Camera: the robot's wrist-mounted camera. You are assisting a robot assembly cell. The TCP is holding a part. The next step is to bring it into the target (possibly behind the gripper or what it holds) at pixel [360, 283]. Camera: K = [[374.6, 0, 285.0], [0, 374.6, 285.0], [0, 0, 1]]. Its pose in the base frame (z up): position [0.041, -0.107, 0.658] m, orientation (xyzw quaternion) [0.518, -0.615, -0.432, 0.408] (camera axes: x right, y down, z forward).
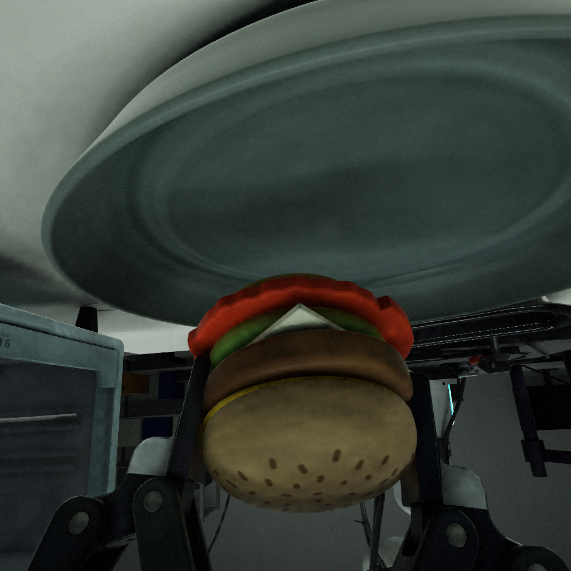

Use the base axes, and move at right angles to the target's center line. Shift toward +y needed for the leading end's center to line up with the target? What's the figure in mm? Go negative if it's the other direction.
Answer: -30.3

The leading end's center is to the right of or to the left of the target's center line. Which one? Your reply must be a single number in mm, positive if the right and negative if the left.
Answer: -30.3

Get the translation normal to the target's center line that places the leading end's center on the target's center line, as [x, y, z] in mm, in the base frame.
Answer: [-21.0, -30.3, 0.0]

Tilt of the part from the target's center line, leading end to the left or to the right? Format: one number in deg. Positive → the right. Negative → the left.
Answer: -3

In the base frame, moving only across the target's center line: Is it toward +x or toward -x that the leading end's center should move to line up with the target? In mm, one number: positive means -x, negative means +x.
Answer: 21.0

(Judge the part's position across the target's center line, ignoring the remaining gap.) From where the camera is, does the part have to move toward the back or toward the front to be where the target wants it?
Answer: back

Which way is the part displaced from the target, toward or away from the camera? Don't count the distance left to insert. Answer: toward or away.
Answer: toward

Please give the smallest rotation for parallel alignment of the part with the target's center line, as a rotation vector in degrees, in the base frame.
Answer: [-3, -25, 0]

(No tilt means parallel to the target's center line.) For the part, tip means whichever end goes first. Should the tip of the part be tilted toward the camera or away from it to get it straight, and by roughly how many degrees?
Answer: Toward the camera, 25°

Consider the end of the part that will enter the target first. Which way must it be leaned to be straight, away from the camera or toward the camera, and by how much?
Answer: Toward the camera, 25°

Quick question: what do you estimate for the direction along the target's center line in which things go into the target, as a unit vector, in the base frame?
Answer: [0.00, 0.00, -1.00]

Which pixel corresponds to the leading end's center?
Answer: (293, 321)

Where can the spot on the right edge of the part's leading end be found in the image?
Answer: (367, 312)

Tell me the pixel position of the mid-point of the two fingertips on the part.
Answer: (310, 357)

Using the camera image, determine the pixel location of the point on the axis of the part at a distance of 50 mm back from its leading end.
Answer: (303, 450)

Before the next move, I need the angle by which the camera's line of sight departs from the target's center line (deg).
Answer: 74 degrees

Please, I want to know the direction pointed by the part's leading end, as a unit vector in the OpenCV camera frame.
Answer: [-0.05, -0.74, 0.67]

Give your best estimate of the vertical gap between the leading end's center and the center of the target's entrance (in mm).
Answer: 19.8 mm

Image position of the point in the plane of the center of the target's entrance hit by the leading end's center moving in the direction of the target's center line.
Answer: (290, 275)

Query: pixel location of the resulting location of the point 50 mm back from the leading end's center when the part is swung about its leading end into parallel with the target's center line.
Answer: (301, 456)

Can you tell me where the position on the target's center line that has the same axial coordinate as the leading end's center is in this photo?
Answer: (365, 325)
